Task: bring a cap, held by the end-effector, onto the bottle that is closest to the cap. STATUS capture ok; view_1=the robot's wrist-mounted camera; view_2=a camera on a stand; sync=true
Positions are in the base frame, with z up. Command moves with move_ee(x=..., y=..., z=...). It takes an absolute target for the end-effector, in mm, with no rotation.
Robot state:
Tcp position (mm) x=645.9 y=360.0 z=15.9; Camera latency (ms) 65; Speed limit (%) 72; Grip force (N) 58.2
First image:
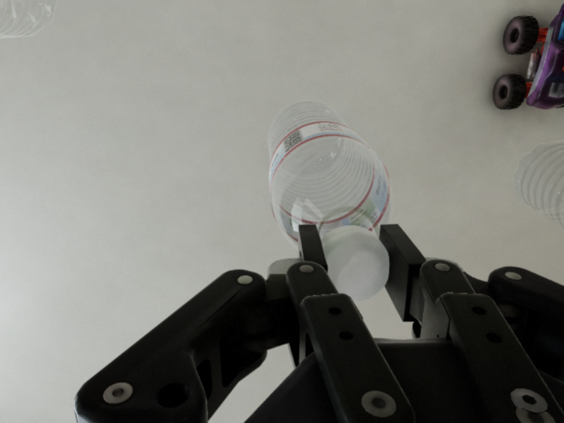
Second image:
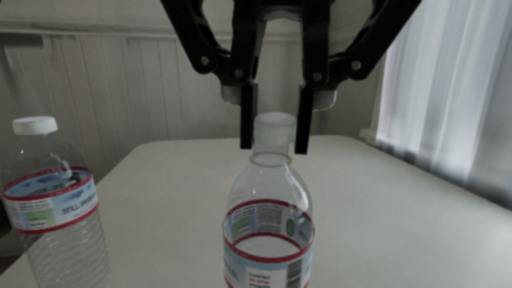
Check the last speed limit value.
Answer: 72%

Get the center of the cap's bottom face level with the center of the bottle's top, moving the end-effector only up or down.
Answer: move_ee(x=645.9, y=360.0, z=11.4)

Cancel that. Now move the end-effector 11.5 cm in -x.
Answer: move_ee(x=530.9, y=360.0, z=15.9)
